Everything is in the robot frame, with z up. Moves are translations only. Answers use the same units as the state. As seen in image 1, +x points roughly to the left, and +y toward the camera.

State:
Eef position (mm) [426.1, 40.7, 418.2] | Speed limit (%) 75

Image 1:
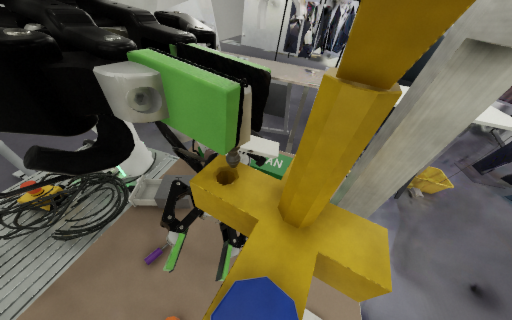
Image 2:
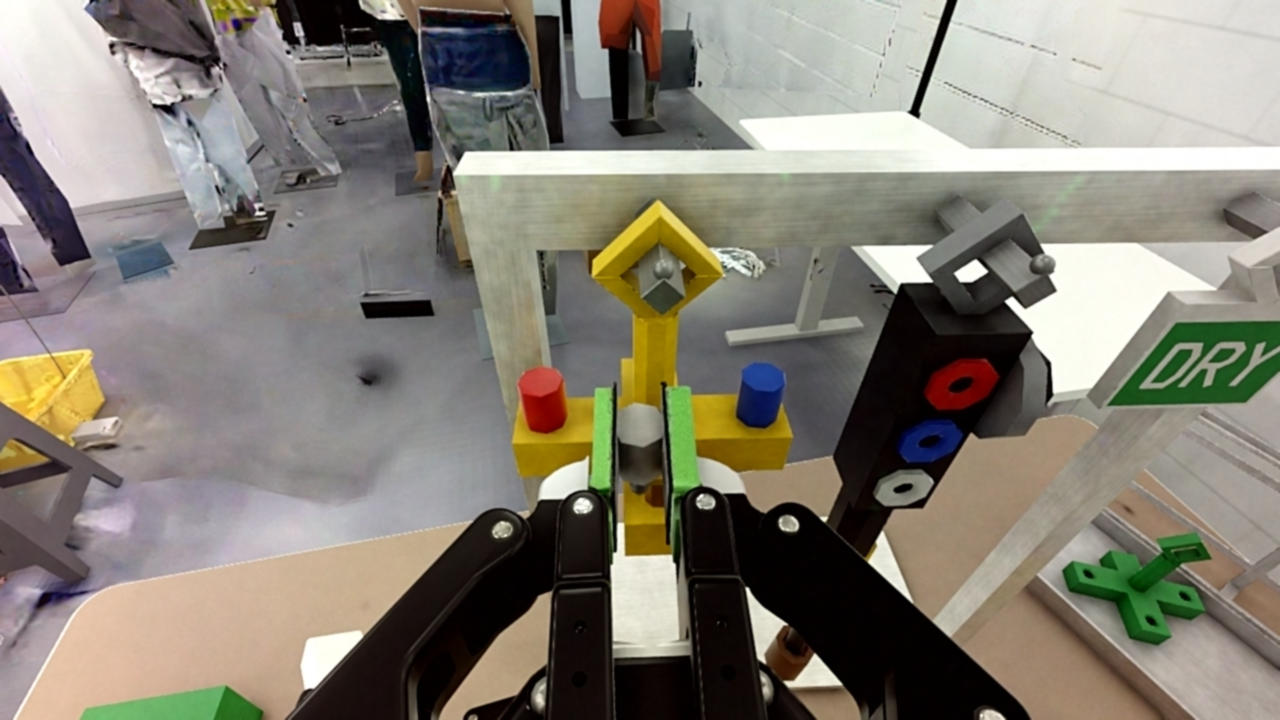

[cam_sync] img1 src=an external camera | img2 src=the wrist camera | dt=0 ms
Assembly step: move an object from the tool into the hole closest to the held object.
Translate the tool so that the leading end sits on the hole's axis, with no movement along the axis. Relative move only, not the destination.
[3.0, 5.6, 0.0]
